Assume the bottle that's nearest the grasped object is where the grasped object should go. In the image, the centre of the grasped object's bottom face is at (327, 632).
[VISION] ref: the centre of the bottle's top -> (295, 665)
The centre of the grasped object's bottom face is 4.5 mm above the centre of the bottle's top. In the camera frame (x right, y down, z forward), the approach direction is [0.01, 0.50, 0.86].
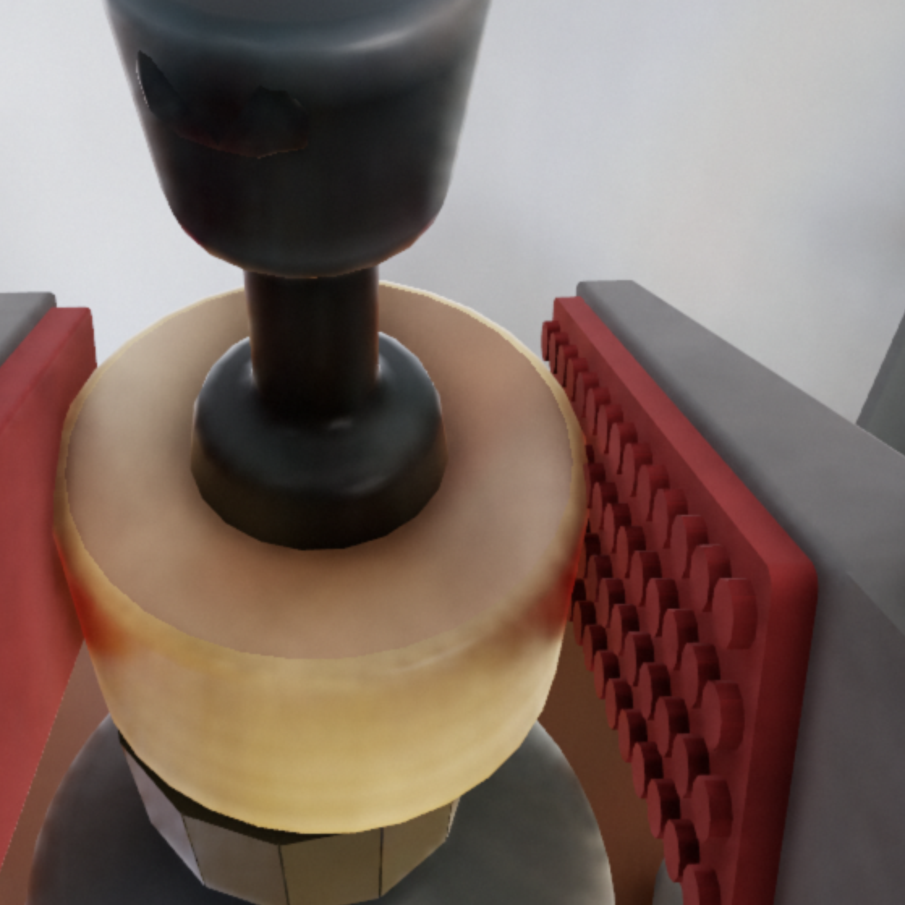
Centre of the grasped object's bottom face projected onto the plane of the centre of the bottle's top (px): (328, 658)
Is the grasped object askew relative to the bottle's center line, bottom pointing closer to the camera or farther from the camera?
Closer
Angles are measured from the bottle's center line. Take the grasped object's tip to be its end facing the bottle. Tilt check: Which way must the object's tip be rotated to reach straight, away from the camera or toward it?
The tip must be rotated 6° away from the camera.
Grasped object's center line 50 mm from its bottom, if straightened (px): (301, 140)
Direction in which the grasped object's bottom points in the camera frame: [0.01, 0.59, 0.81]
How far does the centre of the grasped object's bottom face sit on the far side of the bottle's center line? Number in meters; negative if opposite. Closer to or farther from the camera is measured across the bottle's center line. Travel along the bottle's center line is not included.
0.0004
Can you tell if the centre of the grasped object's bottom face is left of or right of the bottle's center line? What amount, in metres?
Right, 0.0028 m
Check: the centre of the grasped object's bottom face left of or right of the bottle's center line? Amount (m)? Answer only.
Right, 0.0028 m
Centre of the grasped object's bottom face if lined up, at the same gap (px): (293, 639)
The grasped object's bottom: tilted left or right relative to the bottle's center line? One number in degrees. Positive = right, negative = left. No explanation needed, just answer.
0
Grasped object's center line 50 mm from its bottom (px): (302, 77)
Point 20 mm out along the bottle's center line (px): (283, 535)
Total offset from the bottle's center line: 0.0028 m
